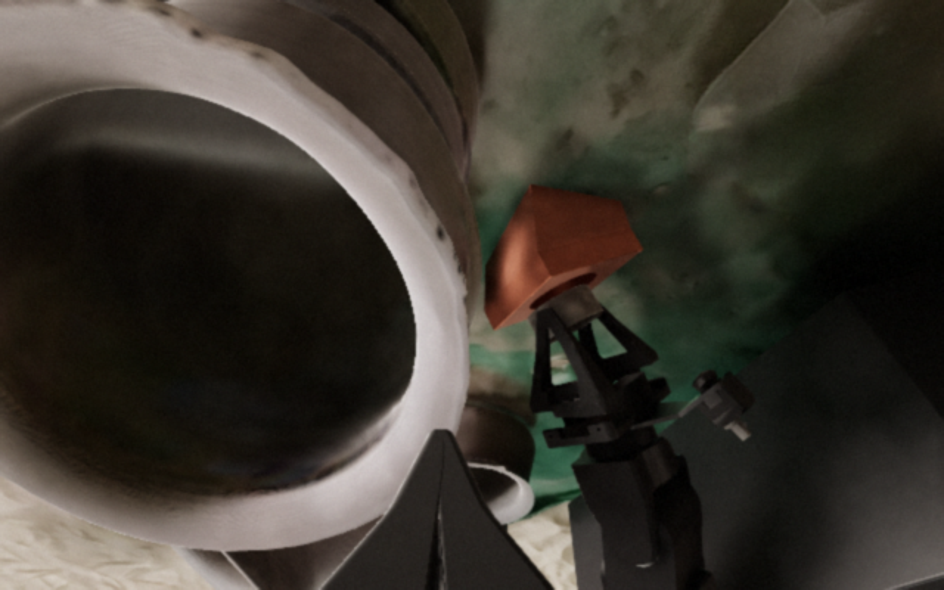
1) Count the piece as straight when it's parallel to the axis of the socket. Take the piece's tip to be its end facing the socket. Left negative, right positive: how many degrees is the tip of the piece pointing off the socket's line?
-3°
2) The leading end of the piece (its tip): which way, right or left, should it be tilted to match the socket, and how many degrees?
Right, 3°
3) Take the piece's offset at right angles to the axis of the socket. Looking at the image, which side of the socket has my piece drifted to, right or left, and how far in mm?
Left, 8.4 mm
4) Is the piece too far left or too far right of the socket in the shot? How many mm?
Left, 8.4 mm
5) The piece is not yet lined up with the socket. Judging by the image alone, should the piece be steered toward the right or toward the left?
Toward the right
